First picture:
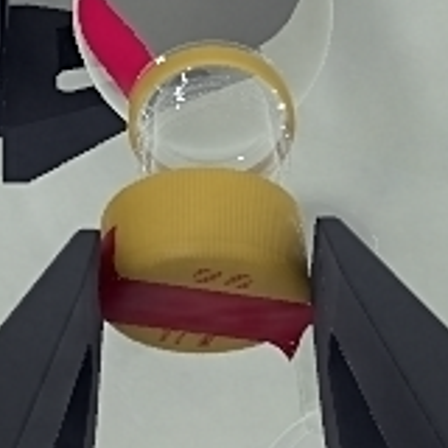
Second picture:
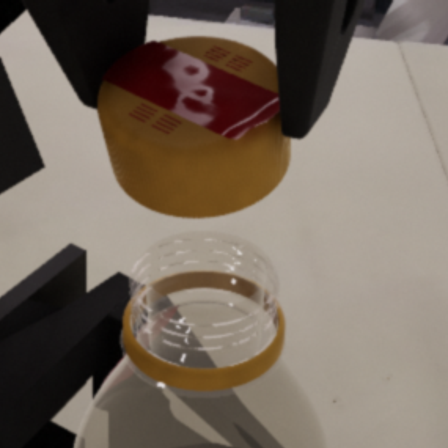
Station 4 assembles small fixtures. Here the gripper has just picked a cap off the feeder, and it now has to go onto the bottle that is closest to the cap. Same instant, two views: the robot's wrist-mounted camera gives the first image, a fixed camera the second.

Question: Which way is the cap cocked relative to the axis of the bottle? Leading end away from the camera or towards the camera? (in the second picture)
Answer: away

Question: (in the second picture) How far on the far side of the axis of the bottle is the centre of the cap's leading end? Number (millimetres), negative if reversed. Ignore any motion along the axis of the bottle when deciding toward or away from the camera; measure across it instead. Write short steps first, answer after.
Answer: The second picture: leading end at (202,152), bottle at (206,267)
The first picture: leading end at (201,227), bottle at (215,169)
Let g be the gap along the axis, d the offset away from the second picture's camera, and s the offset to the right in the second picture
s ≈ -0.7 mm
In the second picture it looks 19.2 mm out along the axis: 0.8 g + 0.6 d = 19.2
In the first picture it looks 8.3 mm out along the axis: 0.61 g - 0.74 d - 0.26 s = 8.3
Solving: g = 19.9 mm, d = 5.4 mm
=> 5.4
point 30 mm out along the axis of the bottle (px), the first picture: (223,304)
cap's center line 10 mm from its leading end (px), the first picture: (203,290)
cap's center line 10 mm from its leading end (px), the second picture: (195,103)
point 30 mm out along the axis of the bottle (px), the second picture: (206,108)
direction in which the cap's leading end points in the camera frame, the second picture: [-0.02, 0.57, 0.82]
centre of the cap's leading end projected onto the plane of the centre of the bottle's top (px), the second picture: (202,250)
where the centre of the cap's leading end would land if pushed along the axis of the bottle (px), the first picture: (199,147)
